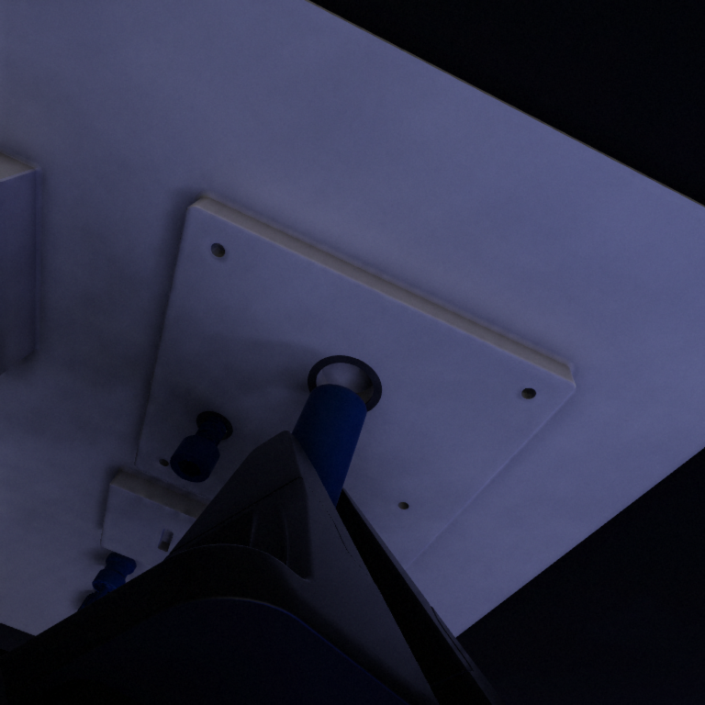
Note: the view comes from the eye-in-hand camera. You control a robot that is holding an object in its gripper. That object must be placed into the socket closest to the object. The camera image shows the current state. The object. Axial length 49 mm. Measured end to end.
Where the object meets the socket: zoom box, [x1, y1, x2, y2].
[240, 320, 470, 550]
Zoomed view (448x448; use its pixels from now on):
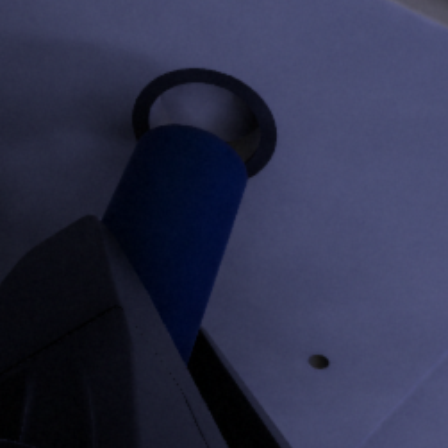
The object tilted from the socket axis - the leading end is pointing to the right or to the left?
right
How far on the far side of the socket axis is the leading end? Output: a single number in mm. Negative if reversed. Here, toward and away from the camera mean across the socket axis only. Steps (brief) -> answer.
Leading end at [191, 164], socket at [203, 129]
Gap along the axis ≈ 11.8 mm
Pushed straight in, it lands at [207, 113]
Its miss has a component of 16.9 px nearer to the camera
Scale that way ≈ 5.25 px/mm
Offset = 16.9 / 5.25 = 3.2 mm
Answer: -3.2
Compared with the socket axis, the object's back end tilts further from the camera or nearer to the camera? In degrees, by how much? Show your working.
If it were straight, the object would be seen about 42° from end-on
It's seen about 50° from end-on
Its back end leans 50 - 42 = 8° further from the camera, so its leading end points nearer to the camera
Answer: 8° further
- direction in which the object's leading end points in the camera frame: [0.26, -0.64, 0.72]
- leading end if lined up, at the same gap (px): [187, 181]
